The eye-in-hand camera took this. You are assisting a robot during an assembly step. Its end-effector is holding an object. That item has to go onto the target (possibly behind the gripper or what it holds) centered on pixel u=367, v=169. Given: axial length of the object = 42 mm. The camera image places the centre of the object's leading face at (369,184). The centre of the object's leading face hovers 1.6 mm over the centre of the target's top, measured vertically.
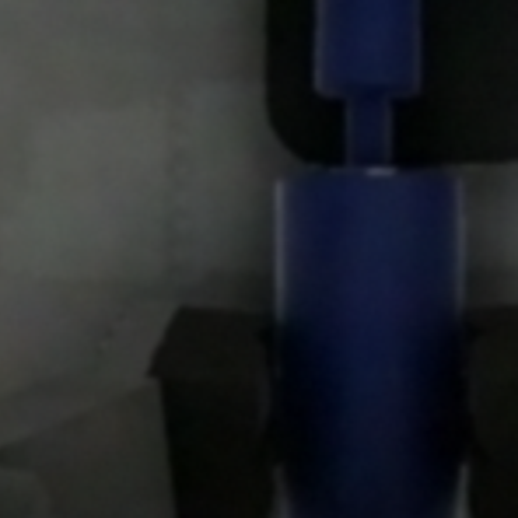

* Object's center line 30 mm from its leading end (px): (371,465)
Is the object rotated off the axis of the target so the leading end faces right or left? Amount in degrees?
0°
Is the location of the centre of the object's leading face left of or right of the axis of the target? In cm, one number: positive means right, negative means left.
0.02
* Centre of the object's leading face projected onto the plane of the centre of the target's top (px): (369,169)
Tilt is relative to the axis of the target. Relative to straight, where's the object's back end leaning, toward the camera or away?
It's leaning toward the camera.
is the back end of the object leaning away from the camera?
no
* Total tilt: 5°
